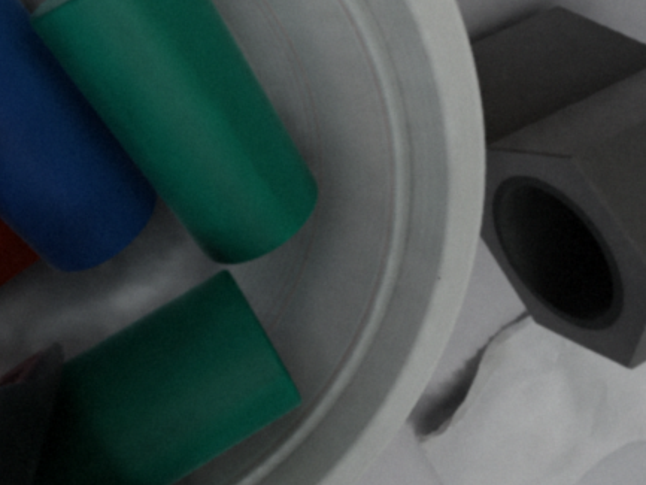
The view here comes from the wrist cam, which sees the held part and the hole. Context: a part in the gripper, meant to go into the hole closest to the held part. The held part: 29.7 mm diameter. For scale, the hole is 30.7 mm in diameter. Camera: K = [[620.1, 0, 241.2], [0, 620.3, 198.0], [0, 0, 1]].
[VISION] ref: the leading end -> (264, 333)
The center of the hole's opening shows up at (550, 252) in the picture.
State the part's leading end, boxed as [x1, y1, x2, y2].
[226, 267, 304, 402]
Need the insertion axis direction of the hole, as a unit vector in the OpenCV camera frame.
[0.90, -0.41, 0.16]
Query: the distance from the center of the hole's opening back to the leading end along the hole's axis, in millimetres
60.9 mm
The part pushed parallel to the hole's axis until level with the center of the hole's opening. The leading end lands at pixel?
(521, 203)
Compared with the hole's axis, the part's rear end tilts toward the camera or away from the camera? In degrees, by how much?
Away, 4.9 degrees
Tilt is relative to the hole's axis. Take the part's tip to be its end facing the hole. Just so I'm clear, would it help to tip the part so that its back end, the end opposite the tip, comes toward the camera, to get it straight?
Yes
